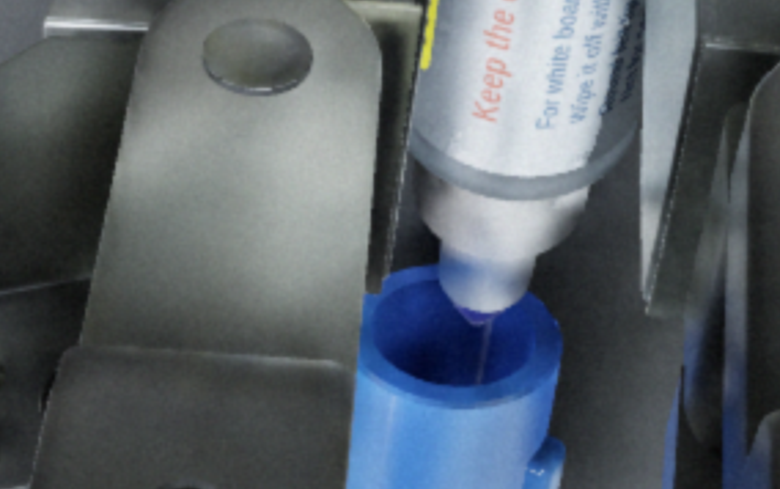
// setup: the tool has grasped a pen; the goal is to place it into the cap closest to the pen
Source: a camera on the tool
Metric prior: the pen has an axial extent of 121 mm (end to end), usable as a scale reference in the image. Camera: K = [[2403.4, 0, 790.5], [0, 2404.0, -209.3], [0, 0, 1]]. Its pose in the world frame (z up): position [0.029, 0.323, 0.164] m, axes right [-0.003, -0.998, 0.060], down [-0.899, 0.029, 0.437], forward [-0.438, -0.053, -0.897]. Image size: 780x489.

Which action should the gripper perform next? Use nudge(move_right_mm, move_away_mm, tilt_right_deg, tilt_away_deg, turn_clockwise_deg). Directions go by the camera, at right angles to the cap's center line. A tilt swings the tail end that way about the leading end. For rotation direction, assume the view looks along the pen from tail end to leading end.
nudge(-1.6, 0.1, 0, 18, 0)

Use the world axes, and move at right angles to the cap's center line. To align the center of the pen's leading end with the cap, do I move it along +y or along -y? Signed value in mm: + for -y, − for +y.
-2

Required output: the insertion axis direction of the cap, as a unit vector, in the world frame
[-0.98, 0.19, 0.00]

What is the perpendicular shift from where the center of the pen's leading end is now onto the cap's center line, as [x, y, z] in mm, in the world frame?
[0.3, 1.6, -0.2]
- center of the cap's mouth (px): (453, 331)
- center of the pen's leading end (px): (476, 318)
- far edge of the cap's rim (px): (462, 280)
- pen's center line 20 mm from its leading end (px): (503, 165)
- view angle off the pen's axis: 34°
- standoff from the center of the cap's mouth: 2 mm
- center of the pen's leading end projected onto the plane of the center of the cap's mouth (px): (473, 334)
